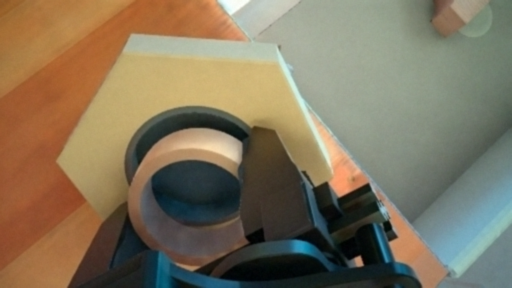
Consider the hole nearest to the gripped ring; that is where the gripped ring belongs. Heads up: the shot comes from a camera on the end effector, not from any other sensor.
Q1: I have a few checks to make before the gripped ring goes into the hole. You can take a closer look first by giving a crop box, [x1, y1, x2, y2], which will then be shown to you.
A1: [100, 28, 360, 288]
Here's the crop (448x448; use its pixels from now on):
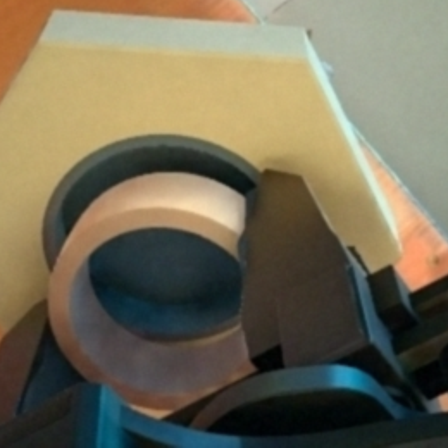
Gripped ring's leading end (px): [176, 271]
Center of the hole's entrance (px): [167, 245]
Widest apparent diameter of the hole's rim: 225 px
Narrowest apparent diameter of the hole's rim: 186 px
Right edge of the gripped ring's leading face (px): [284, 286]
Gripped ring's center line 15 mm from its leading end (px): [164, 314]
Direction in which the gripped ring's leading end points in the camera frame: [0.04, -0.41, 0.91]
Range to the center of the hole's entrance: 17.8 cm
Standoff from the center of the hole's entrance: 5 mm
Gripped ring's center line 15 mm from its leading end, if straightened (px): [171, 322]
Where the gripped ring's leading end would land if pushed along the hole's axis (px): [178, 256]
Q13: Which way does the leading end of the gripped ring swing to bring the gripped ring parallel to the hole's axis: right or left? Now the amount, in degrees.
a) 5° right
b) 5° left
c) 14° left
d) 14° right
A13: b
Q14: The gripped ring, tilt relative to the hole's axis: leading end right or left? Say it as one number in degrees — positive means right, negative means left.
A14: 5
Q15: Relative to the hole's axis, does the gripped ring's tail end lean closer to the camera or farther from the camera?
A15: Closer
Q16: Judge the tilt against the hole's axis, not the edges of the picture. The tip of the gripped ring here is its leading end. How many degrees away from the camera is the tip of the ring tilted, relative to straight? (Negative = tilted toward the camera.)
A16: 6°
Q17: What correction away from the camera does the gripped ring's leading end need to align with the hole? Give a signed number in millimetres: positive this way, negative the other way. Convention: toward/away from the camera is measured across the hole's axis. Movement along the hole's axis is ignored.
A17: -2
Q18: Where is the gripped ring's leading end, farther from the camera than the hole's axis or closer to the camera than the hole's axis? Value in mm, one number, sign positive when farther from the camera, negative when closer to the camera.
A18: 2
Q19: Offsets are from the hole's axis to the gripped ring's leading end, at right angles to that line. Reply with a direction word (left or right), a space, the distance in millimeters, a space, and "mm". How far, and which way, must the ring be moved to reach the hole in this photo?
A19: left 2 mm
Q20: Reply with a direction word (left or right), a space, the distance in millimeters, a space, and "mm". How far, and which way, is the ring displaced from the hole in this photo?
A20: right 2 mm
